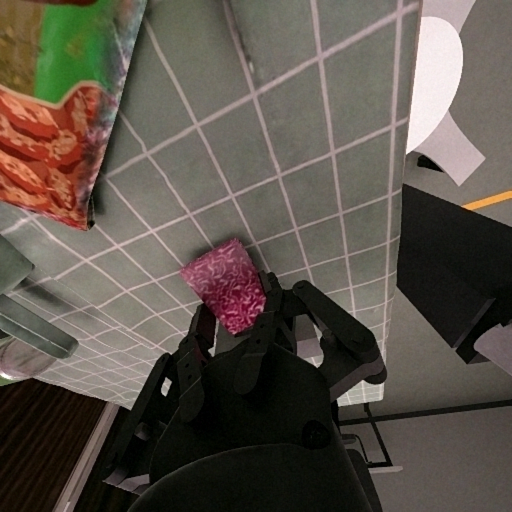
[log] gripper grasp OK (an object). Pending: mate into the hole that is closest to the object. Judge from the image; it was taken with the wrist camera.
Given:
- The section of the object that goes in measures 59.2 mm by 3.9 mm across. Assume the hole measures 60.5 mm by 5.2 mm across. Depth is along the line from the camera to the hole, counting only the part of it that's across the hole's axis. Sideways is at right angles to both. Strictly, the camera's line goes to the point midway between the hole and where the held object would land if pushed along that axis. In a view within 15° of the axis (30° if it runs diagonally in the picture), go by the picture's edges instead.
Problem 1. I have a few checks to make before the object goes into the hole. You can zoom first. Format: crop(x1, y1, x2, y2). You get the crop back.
crop(170, 220, 320, 370)
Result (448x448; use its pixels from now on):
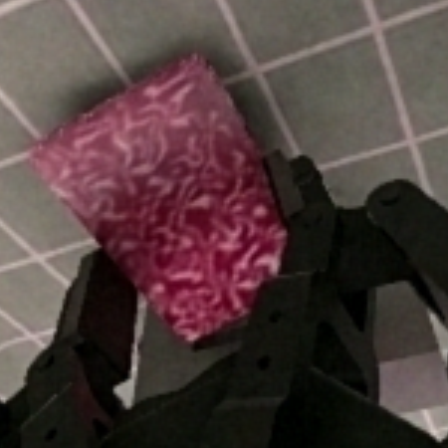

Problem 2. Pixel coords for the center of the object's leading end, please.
(256, 303)

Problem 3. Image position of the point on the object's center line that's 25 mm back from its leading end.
(220, 254)

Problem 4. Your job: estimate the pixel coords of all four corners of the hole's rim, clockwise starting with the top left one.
(193, 338), (353, 299), (356, 313), (192, 352)

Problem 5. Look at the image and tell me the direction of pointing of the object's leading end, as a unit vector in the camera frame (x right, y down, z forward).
[0.48, 0.79, 0.38]

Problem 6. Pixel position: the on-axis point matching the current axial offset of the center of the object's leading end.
(263, 315)

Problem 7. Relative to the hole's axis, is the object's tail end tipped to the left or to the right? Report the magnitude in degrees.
1 deg left

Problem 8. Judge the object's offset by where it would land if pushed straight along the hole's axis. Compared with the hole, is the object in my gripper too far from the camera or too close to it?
It's too far from the camera.

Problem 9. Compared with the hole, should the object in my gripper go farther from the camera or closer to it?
It should go closer to the camera.

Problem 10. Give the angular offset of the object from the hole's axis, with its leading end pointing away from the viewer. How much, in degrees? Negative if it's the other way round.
-14

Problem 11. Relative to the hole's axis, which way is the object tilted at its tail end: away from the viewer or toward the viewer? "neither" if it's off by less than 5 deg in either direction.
away

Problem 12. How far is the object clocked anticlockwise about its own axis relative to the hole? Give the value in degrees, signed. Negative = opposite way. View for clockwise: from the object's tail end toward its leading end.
+12

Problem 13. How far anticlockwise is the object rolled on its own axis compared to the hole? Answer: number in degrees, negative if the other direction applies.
+12
